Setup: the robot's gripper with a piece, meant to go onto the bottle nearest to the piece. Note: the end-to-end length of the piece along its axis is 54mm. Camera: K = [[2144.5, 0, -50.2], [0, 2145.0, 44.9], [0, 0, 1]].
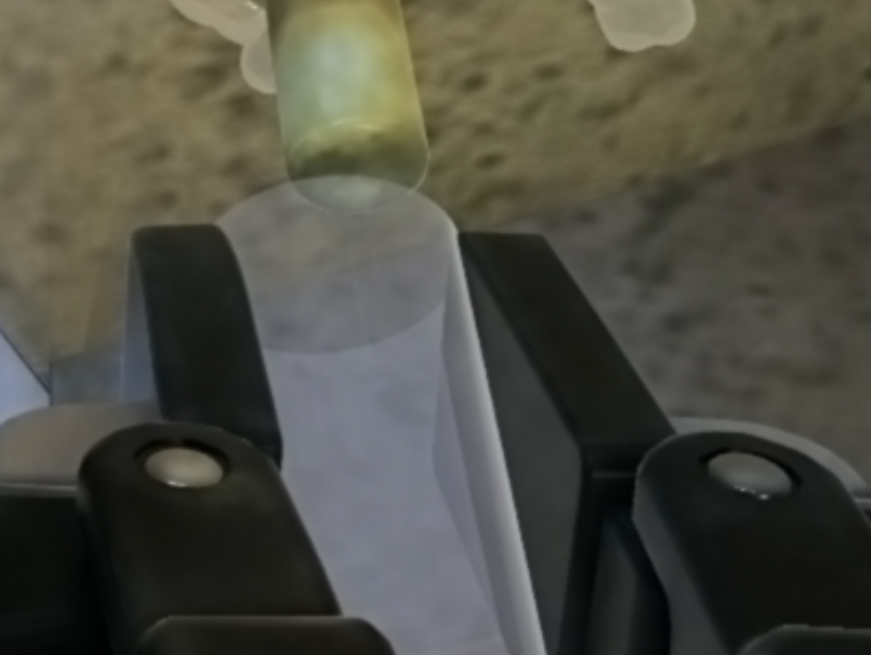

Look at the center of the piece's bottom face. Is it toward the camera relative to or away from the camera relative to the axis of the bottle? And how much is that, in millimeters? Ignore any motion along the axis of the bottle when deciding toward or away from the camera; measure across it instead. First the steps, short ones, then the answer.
Leading end at (325, 268), bottle at (358, 173)
Gap along the axis ≈ 14.7 mm
Pushed straight on, it lands at (307, 134)
Its miss has a component of 45.2 px toward the camera
Scale that way ≈ 8.12 px/mm
Offset = 45.2 / 8.12 = 5.6 mm
=> Toward, 5.6 mm
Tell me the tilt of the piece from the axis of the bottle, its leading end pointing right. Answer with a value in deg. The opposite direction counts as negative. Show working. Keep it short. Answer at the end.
Leading end at (325, 268)
30 mm back along its center line: (379, 597)
If it were straight, that would be at (368, 601)
The difference has a component of 11.1 px right
At about 14.79 px/mm, that's 11.1 / 14.79 = 0.8 mm
Its back end leans asin(0.8 / 30) = 2° that way, so its leading end points left
=> -2
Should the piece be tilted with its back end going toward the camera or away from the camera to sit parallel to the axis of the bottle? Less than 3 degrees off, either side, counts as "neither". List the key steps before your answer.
Leading end at (325, 268)
30 mm back along its center line: (379, 597)
If it were straight, that would be at (368, 601)
The difference has a component of 3.3 px toward the camera
At about 7.98 px/mm, that's 3.3 / 7.98 = 0.4 mm
Its back end leans asin(0.4 / 30) = 1° that way, so its leading end points away from the camera
=> neither
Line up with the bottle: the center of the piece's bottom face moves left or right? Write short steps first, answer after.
Leading end at (325, 268), bottle at (358, 173)
Gap along the axis ≈ 14.7 mm
Pushed straight on, it lands at (307, 134)
Its miss has a component of 45.4 px left
Scale that way ≈ 12.01 px/mm
Offset = 45.4 / 12.01 = 3.8 mm
=> Right
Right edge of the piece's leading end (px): (462, 248)
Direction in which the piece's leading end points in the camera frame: [0.01, -0.67, 0.74]
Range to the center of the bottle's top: 18.6 cm
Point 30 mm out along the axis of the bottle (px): (403, 465)
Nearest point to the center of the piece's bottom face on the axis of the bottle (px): (379, 306)
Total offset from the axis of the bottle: 6.7 mm
